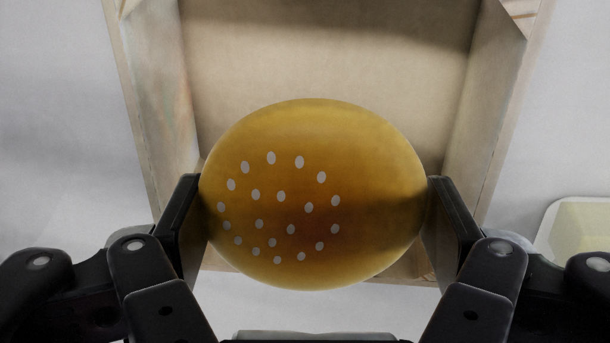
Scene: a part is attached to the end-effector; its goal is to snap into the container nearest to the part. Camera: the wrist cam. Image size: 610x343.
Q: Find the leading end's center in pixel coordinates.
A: (311, 194)
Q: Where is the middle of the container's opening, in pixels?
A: (314, 159)
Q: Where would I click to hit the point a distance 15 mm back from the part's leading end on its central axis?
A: (312, 226)
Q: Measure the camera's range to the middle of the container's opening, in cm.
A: 18.0 cm
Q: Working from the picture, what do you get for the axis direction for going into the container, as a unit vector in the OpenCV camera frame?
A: [0.08, -0.63, 0.77]
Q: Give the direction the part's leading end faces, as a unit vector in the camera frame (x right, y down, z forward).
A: [0.00, -0.57, 0.82]
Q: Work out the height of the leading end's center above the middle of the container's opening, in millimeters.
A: 26 mm
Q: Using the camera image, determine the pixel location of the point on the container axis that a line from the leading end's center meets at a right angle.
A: (308, 208)
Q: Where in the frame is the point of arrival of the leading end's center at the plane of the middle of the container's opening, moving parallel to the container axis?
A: (317, 145)
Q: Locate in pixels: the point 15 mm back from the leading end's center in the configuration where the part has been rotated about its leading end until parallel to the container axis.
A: (308, 228)
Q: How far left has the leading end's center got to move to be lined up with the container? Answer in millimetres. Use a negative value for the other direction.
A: 0
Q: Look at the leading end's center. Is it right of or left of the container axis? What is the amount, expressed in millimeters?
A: 0 mm
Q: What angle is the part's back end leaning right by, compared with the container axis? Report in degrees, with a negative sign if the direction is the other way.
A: 4
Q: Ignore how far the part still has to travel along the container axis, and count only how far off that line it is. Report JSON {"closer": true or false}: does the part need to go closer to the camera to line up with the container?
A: {"closer": false}
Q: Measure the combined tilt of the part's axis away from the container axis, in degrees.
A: 6°
